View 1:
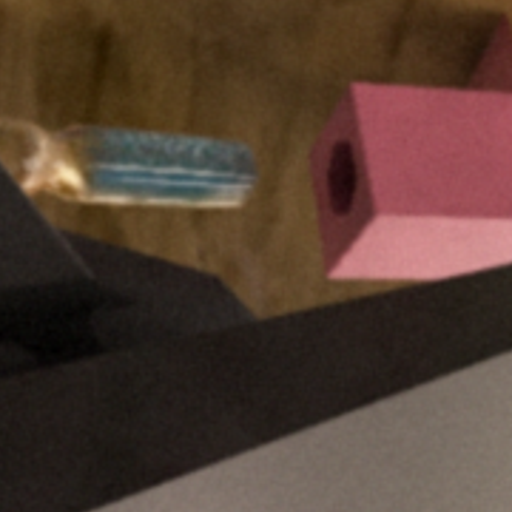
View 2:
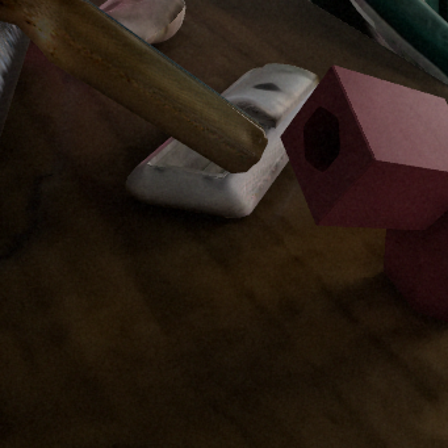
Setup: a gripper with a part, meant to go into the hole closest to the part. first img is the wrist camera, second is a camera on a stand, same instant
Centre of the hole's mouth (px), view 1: (341,178)
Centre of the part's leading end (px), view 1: (243,174)
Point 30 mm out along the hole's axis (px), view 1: (187,171)
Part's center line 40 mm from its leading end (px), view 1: (66,162)
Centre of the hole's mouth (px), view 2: (321,139)
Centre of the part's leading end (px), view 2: (255,154)
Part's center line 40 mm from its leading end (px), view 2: (56,21)
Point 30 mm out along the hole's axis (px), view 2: (198,117)
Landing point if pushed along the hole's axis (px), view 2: (322,164)
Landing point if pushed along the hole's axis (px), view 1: (330,177)
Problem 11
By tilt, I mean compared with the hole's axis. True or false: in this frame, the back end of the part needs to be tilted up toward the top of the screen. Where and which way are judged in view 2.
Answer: False
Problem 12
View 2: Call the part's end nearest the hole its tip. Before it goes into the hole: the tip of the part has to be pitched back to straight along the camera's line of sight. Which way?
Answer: Away from the lens
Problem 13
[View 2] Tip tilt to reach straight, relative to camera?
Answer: 9° away from the camera.
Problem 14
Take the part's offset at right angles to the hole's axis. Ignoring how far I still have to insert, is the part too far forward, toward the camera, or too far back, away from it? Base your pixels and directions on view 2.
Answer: It's too far forward.
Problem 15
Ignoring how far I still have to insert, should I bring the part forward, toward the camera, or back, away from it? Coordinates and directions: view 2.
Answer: I should bring it back.
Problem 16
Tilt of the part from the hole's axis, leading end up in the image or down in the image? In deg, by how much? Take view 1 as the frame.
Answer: Down, 1°
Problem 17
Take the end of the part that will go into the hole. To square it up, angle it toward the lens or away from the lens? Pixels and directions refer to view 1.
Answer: Toward the lens
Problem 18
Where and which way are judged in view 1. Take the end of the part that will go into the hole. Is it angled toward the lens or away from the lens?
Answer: Away from the lens
